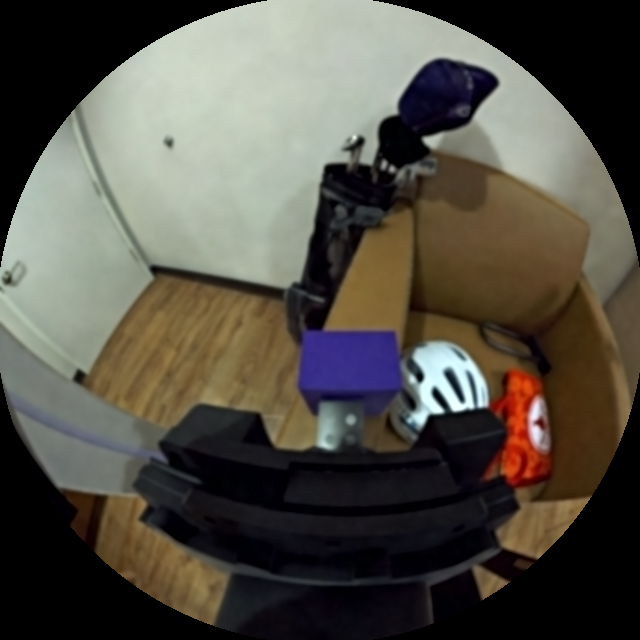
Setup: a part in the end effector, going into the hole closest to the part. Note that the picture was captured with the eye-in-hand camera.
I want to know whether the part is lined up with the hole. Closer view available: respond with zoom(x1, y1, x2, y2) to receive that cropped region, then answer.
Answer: zoom(290, 370, 390, 470)
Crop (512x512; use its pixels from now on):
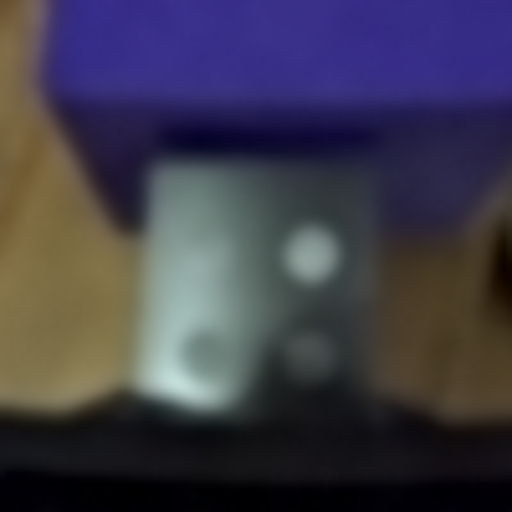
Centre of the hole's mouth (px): (269, 136)
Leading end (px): (263, 166)
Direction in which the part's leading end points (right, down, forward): [0.06, -0.80, 0.59]
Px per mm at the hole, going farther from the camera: 1.9
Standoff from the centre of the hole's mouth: 3.5 mm
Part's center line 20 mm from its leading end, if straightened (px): (259, 300)
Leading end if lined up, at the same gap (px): (269, 159)
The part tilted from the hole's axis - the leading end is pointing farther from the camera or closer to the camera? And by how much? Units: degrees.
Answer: 0 deg
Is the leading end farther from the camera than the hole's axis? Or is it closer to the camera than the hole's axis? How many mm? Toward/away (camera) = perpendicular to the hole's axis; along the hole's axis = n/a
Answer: Hard to tell from this view: somewhere between 1.0 mm farther and 13.0 mm farther. I'd look again from closer, or from another side.
